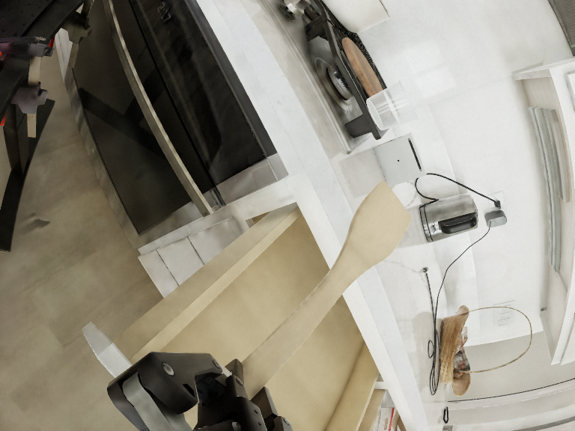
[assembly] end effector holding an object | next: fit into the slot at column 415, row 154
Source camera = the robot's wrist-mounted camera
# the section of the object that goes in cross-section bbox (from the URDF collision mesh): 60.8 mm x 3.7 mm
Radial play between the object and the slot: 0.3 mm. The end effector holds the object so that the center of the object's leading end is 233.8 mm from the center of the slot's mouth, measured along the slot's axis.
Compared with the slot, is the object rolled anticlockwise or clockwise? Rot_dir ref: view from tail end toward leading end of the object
anticlockwise
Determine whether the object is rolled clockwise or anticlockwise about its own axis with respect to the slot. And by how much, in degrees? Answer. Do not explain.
anticlockwise, 15.9°
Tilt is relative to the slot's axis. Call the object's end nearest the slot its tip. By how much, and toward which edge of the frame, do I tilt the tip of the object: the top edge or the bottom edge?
17.0° toward the bottom edge
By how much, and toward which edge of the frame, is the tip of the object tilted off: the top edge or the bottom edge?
17.0° toward the top edge
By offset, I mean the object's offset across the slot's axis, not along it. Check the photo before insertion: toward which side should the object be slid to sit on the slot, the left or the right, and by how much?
The right, 6.3 mm
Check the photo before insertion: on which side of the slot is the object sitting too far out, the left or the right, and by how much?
The left, 6.3 mm
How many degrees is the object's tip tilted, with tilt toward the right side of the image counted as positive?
11.9°
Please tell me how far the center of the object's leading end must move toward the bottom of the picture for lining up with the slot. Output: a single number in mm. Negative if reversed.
-17.2
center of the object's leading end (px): [397, 198]
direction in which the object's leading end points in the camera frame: [0.65, -0.56, 0.51]
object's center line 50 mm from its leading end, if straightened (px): [391, 214]
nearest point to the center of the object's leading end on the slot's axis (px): [405, 185]
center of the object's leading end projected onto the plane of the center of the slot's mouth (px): [410, 162]
